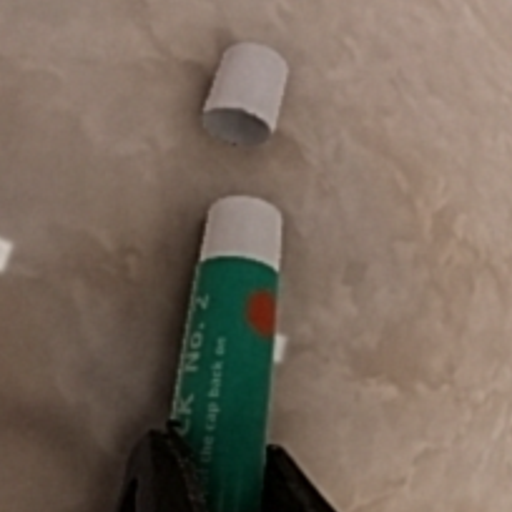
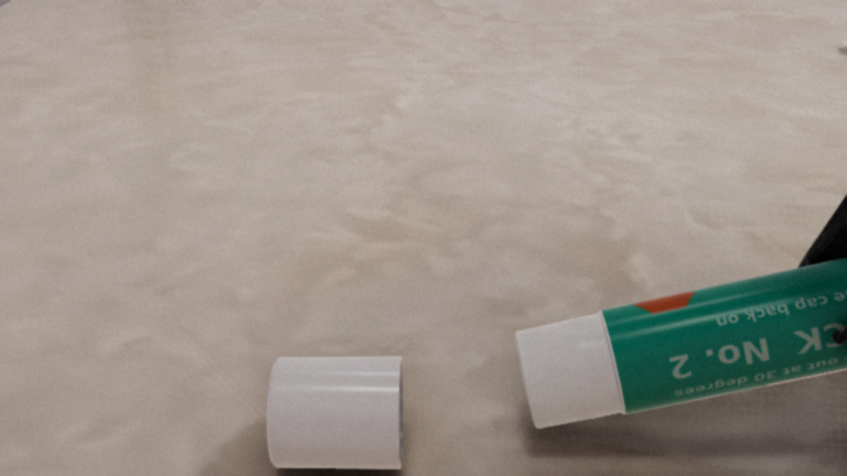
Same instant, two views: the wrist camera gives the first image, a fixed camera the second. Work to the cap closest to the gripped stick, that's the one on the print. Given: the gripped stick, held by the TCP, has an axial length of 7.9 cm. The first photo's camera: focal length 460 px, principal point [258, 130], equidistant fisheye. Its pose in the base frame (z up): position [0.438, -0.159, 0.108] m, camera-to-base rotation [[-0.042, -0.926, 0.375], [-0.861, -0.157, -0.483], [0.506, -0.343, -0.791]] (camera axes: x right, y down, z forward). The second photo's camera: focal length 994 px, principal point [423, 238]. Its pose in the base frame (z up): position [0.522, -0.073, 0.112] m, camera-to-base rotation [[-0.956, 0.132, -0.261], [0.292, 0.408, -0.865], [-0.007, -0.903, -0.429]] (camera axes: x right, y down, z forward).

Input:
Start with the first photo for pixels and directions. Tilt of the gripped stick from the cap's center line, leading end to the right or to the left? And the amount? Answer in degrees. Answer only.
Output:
Left, 5.8°
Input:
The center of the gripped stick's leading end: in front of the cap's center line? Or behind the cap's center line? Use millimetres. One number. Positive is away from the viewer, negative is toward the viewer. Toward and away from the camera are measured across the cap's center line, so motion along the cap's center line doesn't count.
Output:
+2.0
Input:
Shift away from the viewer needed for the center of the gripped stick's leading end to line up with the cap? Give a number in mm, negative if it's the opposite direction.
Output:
-2.0
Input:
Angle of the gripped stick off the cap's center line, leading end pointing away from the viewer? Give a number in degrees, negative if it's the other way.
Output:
+12.6
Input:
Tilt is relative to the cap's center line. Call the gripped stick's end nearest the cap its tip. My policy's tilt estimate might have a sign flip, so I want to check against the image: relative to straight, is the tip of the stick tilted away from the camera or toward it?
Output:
The tip is tilted away from the camera.
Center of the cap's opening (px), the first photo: [236, 127]
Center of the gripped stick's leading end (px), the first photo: [245, 216]
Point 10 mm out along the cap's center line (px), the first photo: [227, 160]
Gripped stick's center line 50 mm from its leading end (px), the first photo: [219, 423]
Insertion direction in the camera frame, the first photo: [0.22, -0.84, 0.50]
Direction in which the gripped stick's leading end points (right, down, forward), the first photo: [0.09, -0.73, 0.67]
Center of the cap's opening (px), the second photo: [401, 412]
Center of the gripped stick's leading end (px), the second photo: [525, 380]
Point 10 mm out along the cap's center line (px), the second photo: [458, 412]
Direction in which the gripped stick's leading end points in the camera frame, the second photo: [-0.97, 0.22, 0.11]
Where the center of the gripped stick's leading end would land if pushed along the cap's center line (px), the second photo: [402, 379]
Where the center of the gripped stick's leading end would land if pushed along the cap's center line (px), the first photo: [265, 139]
